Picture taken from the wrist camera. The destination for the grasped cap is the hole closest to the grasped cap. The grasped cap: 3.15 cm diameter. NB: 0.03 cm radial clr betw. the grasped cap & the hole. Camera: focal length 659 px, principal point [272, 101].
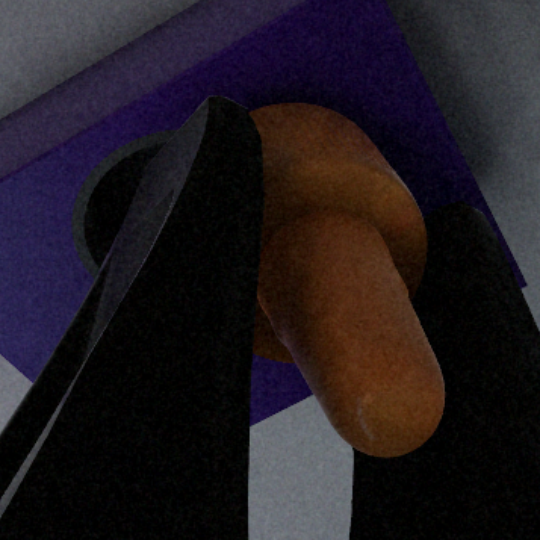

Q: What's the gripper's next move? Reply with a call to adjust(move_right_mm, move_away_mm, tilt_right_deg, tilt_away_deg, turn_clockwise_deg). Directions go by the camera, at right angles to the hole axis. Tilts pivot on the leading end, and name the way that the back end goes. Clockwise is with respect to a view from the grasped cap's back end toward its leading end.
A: adjust(-15.8, 5.8, -5, 6, 0)
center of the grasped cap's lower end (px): [284, 198]
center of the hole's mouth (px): [186, 227]
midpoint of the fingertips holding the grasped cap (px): [324, 192]
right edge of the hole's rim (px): [284, 212]
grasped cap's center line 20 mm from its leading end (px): [321, 270]
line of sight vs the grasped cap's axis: 30 deg
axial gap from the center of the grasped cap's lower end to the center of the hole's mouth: 4.4 mm
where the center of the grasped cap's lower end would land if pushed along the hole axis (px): [280, 182]
